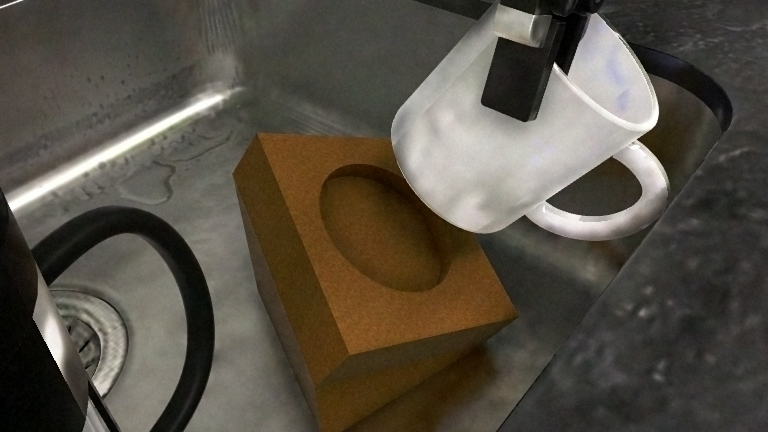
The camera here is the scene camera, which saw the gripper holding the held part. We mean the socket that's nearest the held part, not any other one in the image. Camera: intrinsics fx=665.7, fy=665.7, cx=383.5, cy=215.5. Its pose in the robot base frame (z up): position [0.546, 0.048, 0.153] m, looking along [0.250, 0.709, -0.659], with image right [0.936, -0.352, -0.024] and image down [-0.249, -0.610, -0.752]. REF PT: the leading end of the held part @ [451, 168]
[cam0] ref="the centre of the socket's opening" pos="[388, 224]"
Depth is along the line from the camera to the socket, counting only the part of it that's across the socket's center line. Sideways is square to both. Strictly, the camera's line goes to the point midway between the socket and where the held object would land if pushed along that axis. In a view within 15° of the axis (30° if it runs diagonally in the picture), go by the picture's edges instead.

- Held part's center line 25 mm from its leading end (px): [485, 138]
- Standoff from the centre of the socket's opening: 37.7 mm
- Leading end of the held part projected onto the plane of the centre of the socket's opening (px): [410, 212]

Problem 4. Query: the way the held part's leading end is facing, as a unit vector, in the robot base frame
[-0.49, 0.35, -0.80]

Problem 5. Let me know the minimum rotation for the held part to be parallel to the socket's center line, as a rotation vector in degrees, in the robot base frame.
[-4, -3, 1]

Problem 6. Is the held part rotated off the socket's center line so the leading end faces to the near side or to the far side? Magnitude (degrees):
1° to the far side

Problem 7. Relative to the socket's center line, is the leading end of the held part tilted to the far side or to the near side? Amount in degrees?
1° to the far side

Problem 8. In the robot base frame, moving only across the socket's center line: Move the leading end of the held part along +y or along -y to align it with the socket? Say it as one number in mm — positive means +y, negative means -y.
-10.1

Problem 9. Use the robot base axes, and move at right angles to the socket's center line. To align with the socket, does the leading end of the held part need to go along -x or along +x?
-x

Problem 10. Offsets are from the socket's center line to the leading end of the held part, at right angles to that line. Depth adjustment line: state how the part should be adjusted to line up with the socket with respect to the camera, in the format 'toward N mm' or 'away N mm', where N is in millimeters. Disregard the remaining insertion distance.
toward 19.2 mm

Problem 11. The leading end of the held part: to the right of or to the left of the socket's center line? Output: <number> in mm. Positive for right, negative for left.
4.0

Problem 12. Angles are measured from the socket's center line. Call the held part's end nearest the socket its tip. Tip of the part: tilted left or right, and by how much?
Left by 5°

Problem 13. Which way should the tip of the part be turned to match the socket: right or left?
Right
